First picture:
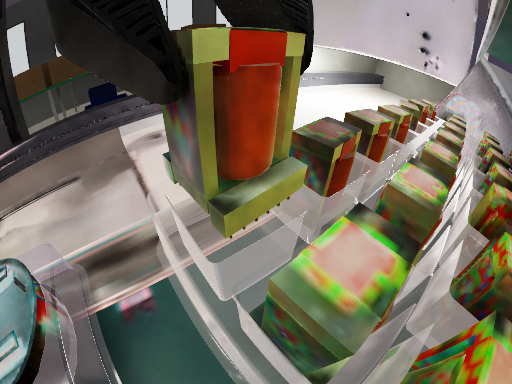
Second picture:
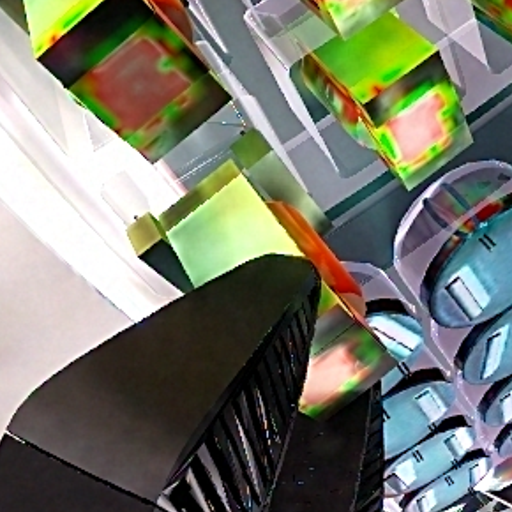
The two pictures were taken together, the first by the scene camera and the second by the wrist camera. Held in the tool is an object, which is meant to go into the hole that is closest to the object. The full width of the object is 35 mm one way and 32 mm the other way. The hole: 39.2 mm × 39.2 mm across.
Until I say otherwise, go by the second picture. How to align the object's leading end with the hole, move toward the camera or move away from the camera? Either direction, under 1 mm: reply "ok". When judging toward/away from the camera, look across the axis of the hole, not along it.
ok
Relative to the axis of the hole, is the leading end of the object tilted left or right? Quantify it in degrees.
3° left
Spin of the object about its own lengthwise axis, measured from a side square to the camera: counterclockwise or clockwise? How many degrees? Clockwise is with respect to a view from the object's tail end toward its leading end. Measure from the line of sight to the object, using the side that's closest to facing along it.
8° counterclockwise
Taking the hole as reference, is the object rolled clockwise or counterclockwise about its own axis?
counterclockwise
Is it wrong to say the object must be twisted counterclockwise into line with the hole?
Yes
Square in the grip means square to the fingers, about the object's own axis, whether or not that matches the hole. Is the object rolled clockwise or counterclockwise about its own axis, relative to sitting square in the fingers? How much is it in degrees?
5° counterclockwise
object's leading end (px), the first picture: (232, 191)
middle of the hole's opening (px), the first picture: (232, 199)
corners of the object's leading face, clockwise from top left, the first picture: (179, 185), (233, 159), (289, 198), (230, 239)
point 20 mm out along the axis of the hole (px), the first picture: (230, 149)
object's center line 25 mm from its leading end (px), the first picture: (231, 126)
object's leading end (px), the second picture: (217, 204)
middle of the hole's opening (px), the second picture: (212, 195)
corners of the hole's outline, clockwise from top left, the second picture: (94, 188), (251, 90), (314, 199), (180, 283)
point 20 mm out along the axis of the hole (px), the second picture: (243, 251)
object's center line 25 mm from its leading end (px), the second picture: (264, 275)
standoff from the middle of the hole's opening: 3.4 mm
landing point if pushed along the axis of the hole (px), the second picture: (212, 195)
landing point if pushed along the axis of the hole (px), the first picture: (232, 199)
